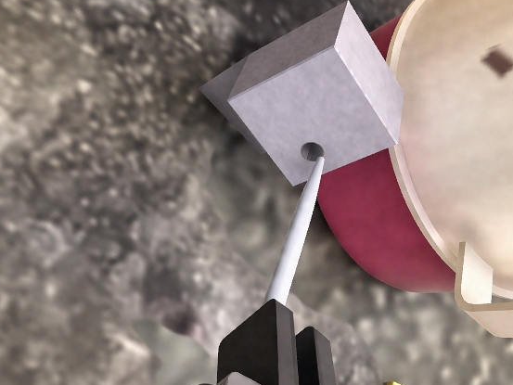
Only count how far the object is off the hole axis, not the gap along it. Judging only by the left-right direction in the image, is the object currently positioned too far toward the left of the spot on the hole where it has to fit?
No
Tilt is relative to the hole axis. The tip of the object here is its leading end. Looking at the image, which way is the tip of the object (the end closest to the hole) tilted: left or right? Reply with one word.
right
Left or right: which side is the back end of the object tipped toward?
Left
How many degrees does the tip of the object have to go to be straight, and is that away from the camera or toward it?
7°, away from the camera
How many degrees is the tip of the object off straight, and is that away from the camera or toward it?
7°, toward the camera
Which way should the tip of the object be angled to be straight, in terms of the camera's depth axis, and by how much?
Away from the camera, 7°
